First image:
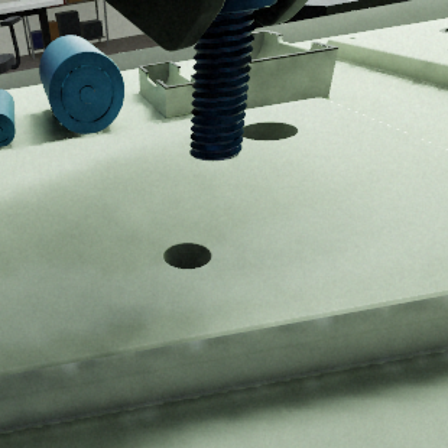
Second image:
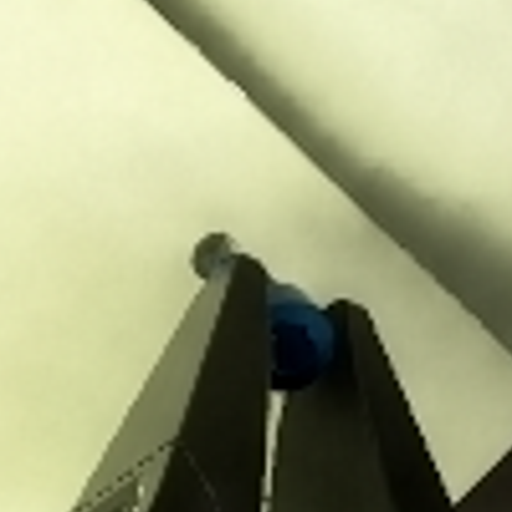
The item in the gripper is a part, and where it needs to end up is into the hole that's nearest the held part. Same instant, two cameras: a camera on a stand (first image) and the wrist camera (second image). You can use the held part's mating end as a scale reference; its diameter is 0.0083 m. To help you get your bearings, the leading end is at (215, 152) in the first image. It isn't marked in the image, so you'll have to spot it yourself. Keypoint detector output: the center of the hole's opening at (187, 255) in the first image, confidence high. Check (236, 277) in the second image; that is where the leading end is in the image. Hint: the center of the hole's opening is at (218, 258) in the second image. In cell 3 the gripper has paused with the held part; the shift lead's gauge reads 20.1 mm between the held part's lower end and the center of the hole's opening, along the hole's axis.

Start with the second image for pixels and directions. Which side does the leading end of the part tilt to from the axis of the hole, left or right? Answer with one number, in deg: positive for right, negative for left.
+1.0

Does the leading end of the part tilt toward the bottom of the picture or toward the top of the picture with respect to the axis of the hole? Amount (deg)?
0.6° down

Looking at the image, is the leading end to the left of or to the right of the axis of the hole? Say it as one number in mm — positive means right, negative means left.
-1.9

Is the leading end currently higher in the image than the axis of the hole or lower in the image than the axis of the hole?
higher

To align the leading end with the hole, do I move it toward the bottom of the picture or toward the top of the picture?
down

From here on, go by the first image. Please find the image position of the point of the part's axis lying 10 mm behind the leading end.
(219, 87)

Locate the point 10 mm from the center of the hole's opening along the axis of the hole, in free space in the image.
(187, 208)

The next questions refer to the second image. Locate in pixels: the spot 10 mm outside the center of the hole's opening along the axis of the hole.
(233, 277)

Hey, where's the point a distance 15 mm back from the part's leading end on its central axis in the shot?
(261, 312)

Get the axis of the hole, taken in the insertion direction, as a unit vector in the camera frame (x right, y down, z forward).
[-0.28, -0.39, 0.88]

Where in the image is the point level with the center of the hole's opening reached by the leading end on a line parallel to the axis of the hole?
(207, 238)

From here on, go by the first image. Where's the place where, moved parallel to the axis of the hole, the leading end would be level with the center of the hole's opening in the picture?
(209, 255)
